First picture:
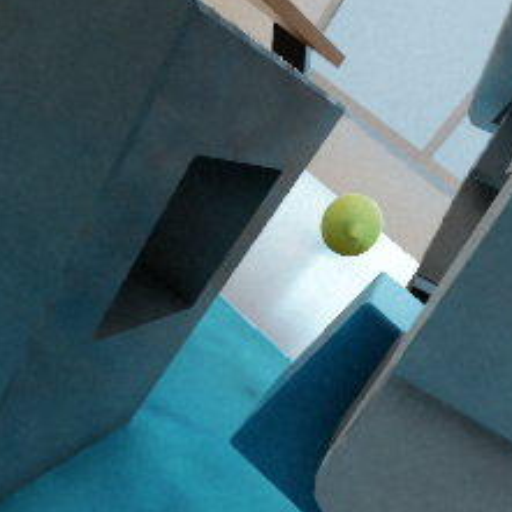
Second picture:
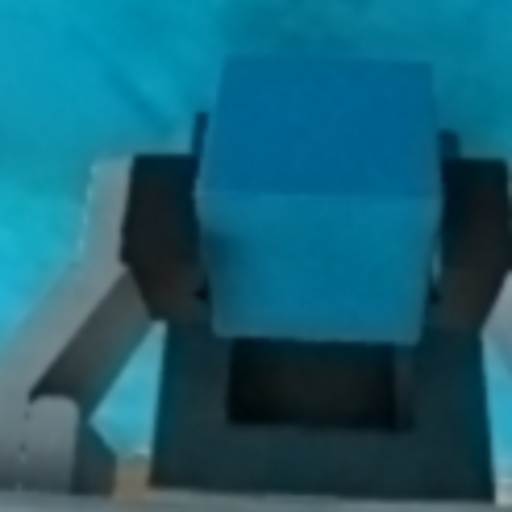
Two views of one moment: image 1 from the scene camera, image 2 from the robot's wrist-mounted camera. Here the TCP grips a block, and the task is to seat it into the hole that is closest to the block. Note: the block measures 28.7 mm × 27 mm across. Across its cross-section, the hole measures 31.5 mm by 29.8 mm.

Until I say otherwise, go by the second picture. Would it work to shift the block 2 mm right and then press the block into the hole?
No. Tilt the block's back end 5 degrees right and 2 degrees toward the camera, pivoting on its leading end. Then make that move, and guide it straight in.
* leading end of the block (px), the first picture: (310, 348)
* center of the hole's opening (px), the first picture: (192, 250)
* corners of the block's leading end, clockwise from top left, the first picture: (383, 267), (366, 300), (225, 443), (276, 378)
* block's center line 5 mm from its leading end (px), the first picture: (335, 371)
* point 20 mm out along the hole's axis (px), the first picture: (290, 336)
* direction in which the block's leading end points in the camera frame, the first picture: [-0.73, -0.68, 0.06]
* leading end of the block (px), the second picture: (320, 266)
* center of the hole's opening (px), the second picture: (320, 348)
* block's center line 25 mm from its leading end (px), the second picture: (322, 142)
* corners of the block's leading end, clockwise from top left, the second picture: (233, 197), (414, 204), (419, 346), (213, 337)
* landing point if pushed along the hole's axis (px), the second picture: (307, 346)
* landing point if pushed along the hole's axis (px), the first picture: (199, 251)
